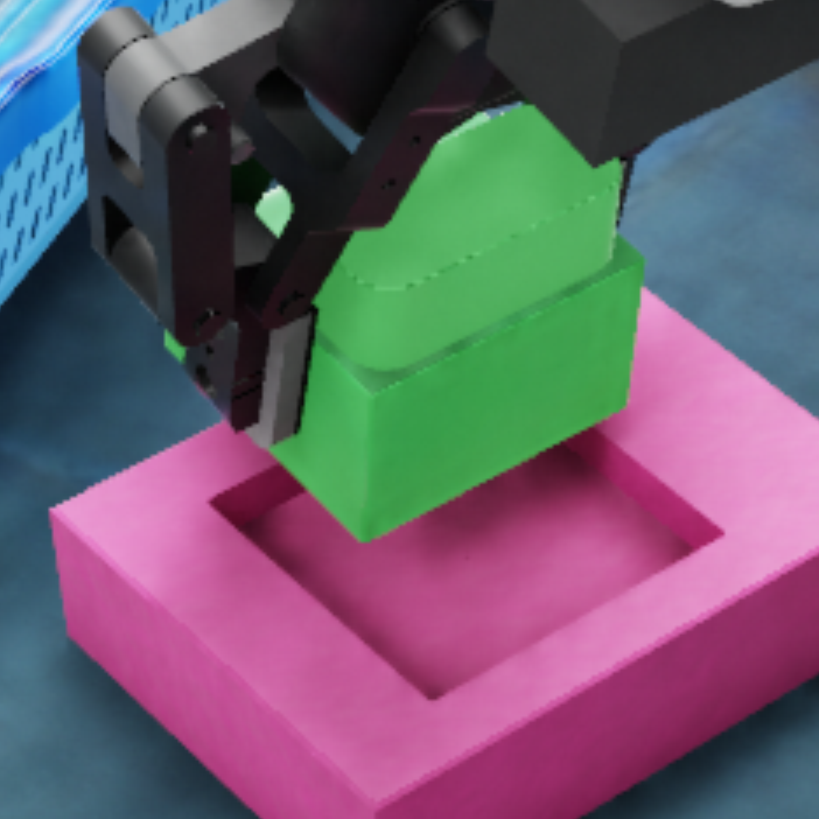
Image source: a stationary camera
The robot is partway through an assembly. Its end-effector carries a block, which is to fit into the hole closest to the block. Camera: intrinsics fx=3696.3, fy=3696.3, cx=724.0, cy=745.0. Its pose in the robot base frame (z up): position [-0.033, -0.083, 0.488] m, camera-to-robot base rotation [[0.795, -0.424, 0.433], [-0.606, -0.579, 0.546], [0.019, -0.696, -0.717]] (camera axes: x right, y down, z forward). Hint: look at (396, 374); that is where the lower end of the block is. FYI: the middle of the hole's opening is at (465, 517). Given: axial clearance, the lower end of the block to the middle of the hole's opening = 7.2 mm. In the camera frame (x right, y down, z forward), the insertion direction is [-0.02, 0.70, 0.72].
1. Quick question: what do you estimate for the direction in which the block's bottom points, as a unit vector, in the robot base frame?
[-0.03, 0.11, -0.99]

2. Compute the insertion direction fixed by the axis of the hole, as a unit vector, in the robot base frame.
[0.00, 0.00, -1.00]

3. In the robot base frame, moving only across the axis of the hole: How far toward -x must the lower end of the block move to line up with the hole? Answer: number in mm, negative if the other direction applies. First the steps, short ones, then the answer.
Move to the right ≈ 11.3 mm, along [0.85, -0.53, 0.00]
Move away from the viewer ≈ -32.4 mm, along [0.53, 0.85, 0.00]
x: 11.3 × 0.85 + -32.4 × 0.53 = -7.6 mm
=> 7.6

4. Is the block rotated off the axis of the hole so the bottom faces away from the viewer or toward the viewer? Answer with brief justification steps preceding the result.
Bottom at (396, 374)
30 mm back along its center line: (403, 256)
If it were straight, that would be at (389, 247)
The difference has a component of 8.5 px toward the viewer
At about 3.45 px/mm, that's 8.5 / 3.45 = 2.5 mm
Its tail end leans asin(2.5 / 30) = 5° that way, so its bottom points away from the viewer
=> away

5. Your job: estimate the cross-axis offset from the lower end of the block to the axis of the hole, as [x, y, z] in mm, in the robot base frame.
[-7.7, -33.5, 0.0]

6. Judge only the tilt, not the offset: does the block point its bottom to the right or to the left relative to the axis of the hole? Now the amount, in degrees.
left, 5°

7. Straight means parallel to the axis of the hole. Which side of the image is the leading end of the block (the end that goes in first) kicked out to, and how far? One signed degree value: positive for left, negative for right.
5°

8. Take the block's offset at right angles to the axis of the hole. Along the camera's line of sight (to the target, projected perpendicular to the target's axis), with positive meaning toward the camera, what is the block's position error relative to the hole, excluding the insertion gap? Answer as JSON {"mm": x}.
{"mm": -32.4}

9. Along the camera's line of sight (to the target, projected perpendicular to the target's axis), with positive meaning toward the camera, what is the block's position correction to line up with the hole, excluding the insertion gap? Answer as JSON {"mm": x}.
{"mm": 32.4}
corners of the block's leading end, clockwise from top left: (162, 343), (427, 217), (629, 405), (363, 544)
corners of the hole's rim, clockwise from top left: (205, 501), (496, 349), (727, 533), (431, 702)
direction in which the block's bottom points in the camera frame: [-0.11, 0.64, 0.76]
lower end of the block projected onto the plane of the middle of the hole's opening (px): (398, 404)
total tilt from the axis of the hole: 7°
